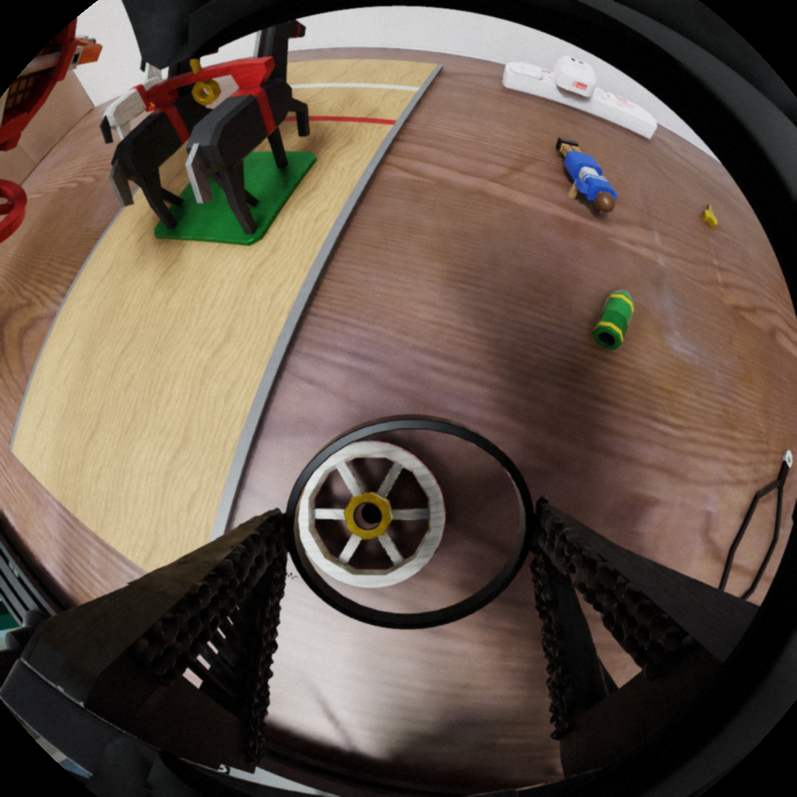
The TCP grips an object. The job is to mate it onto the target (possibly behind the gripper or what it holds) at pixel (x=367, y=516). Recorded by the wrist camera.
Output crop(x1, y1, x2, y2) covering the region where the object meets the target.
crop(180, 270, 600, 690)
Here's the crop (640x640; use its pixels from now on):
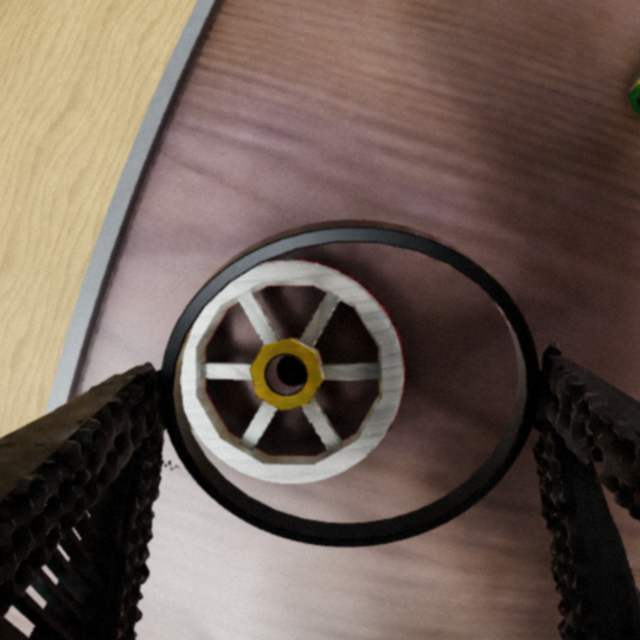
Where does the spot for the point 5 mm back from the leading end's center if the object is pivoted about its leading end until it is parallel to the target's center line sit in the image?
[351, 404]
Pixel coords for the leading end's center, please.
[350, 401]
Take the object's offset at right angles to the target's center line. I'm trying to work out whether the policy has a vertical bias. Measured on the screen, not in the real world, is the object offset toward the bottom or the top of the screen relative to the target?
Bottom
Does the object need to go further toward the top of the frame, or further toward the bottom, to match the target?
Further toward the top
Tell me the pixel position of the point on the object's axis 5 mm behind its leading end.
[351, 414]
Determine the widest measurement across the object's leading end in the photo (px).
362 px
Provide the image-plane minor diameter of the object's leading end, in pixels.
308 px
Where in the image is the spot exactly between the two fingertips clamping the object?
[351, 391]
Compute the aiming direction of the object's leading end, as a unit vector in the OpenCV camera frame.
[0.00, -0.15, 0.99]
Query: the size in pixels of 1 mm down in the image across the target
3.6
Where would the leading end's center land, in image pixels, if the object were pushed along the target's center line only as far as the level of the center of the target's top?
[347, 383]
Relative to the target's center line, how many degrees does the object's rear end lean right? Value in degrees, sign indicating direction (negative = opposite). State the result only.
0
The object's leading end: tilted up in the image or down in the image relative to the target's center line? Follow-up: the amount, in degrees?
up, 25°
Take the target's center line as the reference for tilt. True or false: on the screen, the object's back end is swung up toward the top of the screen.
False
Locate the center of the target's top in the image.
[286, 375]
